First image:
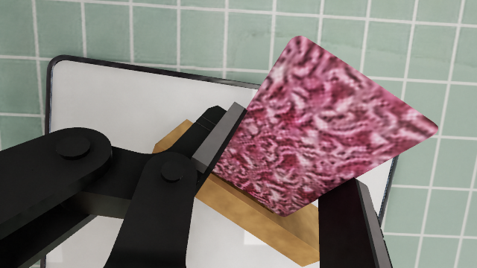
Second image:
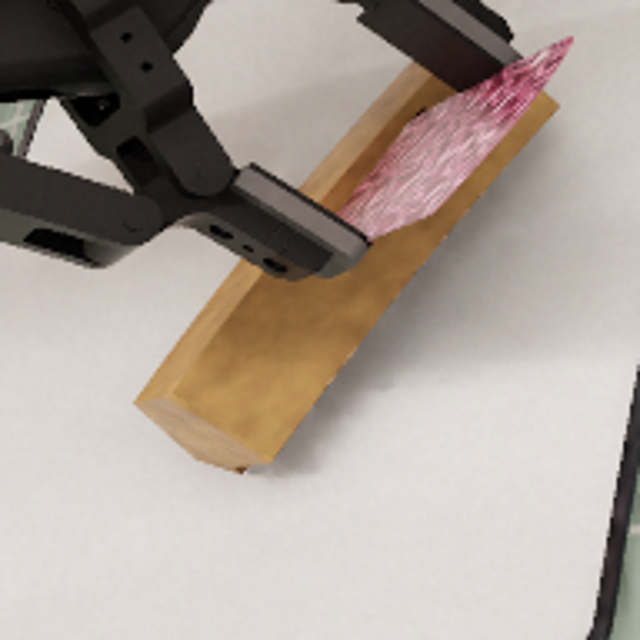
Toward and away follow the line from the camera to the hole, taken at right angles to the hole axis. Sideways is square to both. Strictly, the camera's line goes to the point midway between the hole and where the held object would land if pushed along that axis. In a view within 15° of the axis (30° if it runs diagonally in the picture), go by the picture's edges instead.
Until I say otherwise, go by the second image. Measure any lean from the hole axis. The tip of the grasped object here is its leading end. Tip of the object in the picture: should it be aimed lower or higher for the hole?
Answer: higher
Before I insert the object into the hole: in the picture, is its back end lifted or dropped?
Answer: Lifted
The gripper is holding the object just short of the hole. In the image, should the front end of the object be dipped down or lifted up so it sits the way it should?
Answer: up
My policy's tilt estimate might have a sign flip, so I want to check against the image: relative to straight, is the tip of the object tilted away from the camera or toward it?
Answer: The tip is tilted away from the camera.
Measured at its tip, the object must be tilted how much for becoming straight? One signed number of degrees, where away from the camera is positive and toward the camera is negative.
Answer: -3°
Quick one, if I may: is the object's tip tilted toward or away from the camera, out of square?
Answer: Away
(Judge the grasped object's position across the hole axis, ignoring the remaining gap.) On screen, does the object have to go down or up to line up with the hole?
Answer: Up
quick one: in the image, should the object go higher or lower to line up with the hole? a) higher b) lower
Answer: a
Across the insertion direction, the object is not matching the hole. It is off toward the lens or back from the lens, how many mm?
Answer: Toward the lens, 6 mm.
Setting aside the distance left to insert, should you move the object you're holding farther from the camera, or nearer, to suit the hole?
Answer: Farther
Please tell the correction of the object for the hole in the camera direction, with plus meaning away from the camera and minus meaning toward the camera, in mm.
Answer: +6 mm
